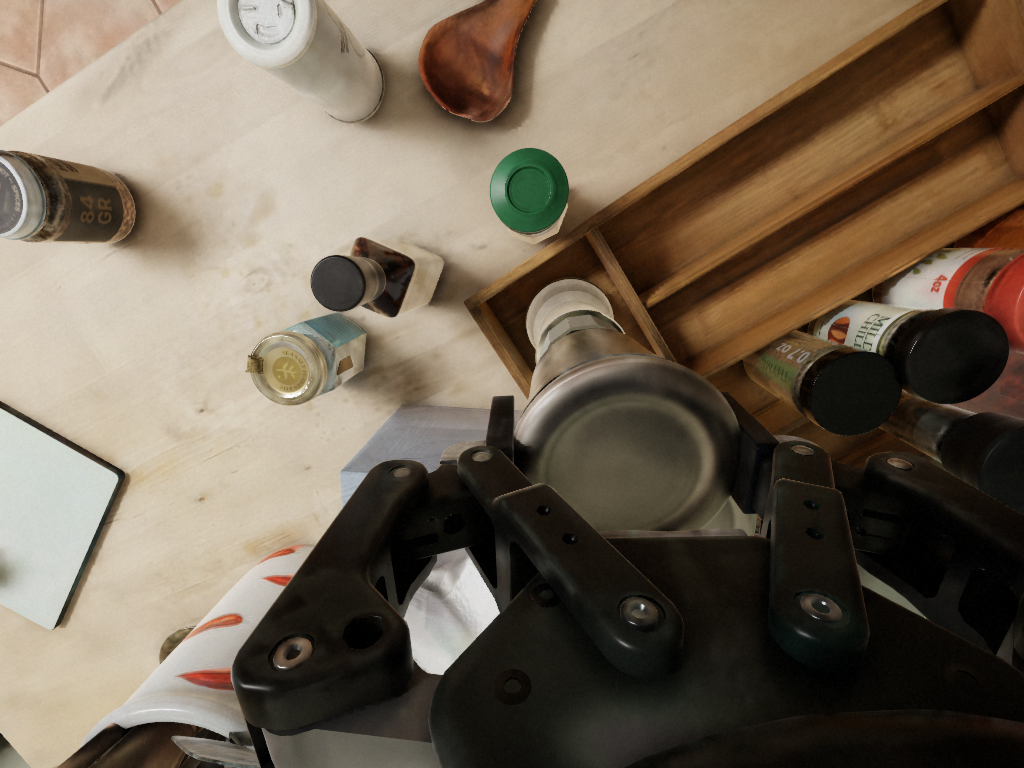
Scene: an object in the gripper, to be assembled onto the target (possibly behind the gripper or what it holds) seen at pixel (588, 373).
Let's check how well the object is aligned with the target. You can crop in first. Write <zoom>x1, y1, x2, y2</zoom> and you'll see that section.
<zoom>460, 240, 700, 480</zoom>
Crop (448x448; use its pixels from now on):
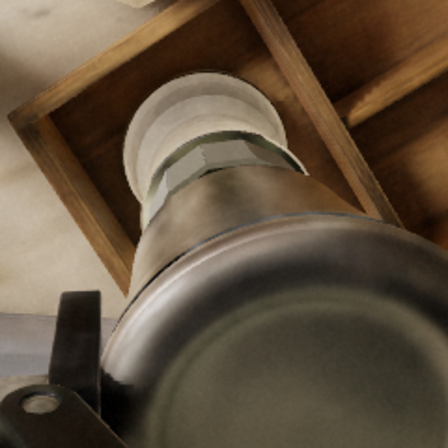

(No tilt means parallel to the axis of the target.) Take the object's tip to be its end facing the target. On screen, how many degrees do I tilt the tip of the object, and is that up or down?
7°, down

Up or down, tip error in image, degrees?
Up 7°

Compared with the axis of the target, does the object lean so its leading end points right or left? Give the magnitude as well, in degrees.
Left, 3°

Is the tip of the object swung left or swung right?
It's swung left.

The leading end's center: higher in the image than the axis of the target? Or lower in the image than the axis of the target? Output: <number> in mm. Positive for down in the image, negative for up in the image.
0
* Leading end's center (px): (248,275)
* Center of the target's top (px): (240,248)
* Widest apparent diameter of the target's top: 183 px
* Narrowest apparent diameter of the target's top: 174 px
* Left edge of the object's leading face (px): (131,276)
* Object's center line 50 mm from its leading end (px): (295,394)
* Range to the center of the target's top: 21.9 cm
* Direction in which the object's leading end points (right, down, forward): [0.00, -0.37, 0.93]

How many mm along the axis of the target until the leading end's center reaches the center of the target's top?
Can't tell exactly from nearly end-on: roughly 8 to 31 mm. A side view would settle it.
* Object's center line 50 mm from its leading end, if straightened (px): (279,358)
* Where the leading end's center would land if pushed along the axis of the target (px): (238,248)
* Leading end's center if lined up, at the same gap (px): (250,276)
